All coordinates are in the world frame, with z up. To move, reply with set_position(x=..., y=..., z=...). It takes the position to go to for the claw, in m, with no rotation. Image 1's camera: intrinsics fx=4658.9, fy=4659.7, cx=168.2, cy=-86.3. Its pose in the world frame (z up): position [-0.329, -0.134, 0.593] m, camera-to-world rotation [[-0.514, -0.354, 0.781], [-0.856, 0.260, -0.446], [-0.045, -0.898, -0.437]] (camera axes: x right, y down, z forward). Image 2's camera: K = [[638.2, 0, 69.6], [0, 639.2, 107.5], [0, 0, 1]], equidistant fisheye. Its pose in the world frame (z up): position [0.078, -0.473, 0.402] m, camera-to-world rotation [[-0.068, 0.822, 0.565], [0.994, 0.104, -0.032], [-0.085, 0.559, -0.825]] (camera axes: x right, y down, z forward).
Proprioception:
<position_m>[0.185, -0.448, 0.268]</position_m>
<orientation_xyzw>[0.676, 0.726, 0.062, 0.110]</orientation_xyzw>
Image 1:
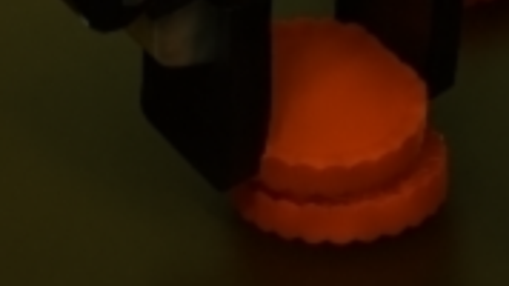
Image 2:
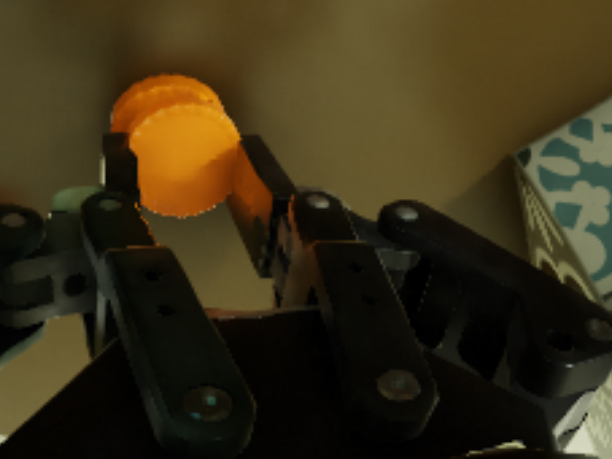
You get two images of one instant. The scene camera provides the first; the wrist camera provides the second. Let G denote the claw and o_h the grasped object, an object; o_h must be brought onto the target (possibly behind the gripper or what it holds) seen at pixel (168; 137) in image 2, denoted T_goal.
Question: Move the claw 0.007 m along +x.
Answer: set_position(x=0.192, y=-0.448, z=0.268)
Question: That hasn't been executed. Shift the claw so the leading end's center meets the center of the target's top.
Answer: set_position(x=0.184, y=-0.451, z=0.263)
